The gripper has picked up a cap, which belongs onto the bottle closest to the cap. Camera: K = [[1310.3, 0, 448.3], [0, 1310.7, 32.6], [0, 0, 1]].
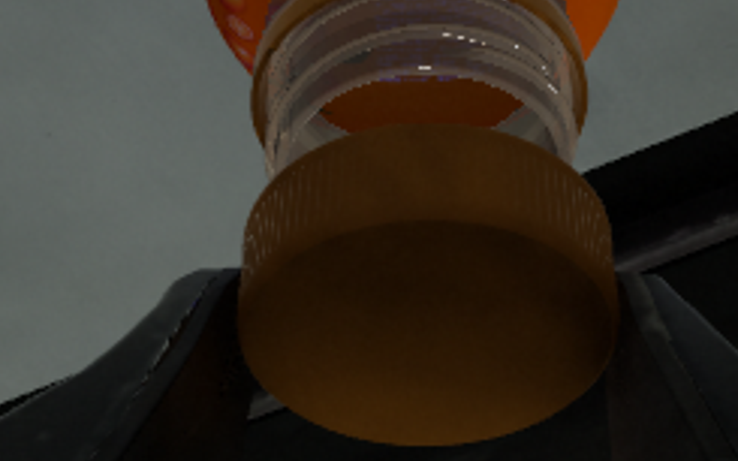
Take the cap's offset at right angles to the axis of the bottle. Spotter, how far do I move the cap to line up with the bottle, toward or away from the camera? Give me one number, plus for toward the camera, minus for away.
+3.1 mm
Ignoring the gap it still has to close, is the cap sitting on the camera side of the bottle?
No
